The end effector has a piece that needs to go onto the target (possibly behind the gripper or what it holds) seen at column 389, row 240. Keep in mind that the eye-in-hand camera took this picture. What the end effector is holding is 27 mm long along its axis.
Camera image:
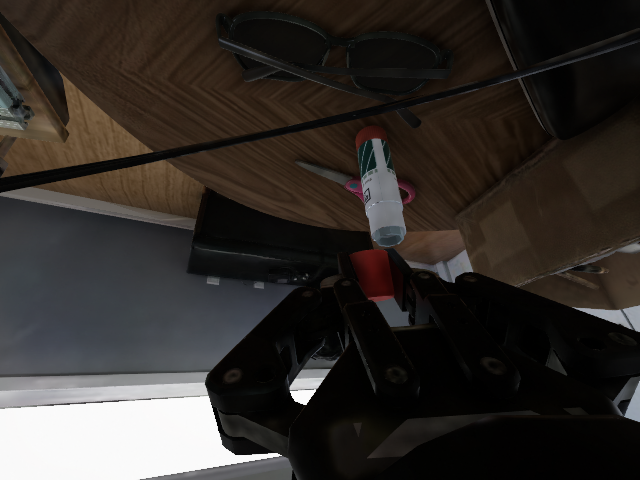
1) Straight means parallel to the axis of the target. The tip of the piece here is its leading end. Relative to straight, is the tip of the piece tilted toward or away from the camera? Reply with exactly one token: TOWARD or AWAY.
TOWARD

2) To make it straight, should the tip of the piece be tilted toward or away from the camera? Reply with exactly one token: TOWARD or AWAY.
AWAY

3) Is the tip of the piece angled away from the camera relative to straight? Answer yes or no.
no

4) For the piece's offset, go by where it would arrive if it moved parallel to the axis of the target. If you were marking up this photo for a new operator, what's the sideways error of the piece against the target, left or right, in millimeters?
Left, 16.2 mm

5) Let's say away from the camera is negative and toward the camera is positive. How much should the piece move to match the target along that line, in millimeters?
-13.6 mm

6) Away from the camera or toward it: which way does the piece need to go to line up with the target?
away

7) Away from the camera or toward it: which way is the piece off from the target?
toward
